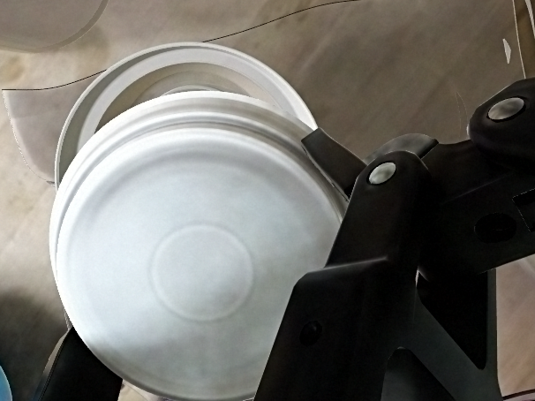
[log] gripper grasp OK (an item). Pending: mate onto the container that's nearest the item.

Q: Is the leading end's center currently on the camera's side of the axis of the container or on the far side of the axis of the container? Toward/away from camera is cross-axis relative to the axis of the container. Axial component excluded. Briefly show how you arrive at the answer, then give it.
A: Leading end at [209, 255], container at [196, 182]
Gap along the axis ≈ 18.7 mm
Pushed straight on, it lands at [208, 231]
Its miss has a component of 50.4 px away from the camera
Scale that way ≈ 2.77 px/mm
Offset = 50.4 / 2.77 = 18.2 mm
Answer: Far side
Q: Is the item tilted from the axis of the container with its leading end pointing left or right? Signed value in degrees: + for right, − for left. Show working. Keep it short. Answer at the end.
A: Leading end at [209, 255]
10 mm back along its center line: [205, 270]
If it were straight, that would be at [210, 270]
The difference has a component of 5.0 px left
At about 3.59 px/mm, that's 5.0 / 3.59 = 1.4 mm
Its back end leans asin(1.4 / 10) = 8° that way, so its leading end points right
Answer: +8
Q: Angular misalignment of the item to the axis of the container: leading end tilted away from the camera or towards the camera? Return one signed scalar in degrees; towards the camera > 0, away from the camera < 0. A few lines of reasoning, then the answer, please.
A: If it were straight, the item would be seen about 25° from end-on
It's seen about 25° from end-on
Its back end leans 25 - 25 = 0°
Answer: 0
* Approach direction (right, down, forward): [-0.11, -0.17, 0.98]
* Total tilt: 8°
